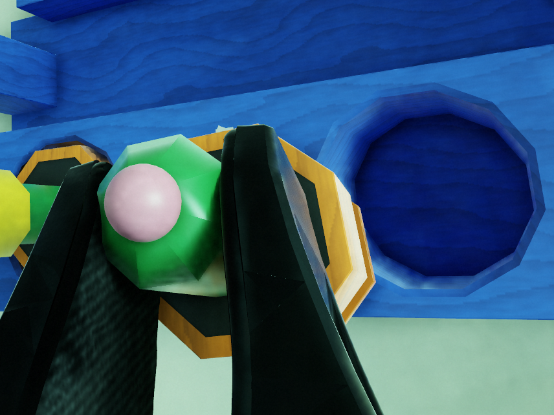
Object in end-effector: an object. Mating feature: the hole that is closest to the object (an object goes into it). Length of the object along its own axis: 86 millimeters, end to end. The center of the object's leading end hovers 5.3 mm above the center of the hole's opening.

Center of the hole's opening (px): (418, 188)
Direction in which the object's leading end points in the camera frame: [0.41, 0.29, 0.87]
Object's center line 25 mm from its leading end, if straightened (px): (241, 263)
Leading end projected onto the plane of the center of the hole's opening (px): (287, 255)
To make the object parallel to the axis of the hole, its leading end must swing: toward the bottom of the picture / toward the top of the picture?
Up
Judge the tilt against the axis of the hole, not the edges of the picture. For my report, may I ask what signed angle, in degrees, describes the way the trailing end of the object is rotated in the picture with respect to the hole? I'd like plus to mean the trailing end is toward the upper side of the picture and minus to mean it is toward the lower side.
+8°
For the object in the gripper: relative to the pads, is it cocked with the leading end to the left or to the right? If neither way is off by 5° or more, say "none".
none
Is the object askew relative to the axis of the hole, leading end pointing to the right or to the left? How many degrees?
6° left
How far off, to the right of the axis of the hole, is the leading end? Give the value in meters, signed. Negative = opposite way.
-0.0307
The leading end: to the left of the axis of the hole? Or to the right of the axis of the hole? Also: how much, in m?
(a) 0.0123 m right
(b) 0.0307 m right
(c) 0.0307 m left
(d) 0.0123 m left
c
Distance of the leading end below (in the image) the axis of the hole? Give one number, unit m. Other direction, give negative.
0.0157
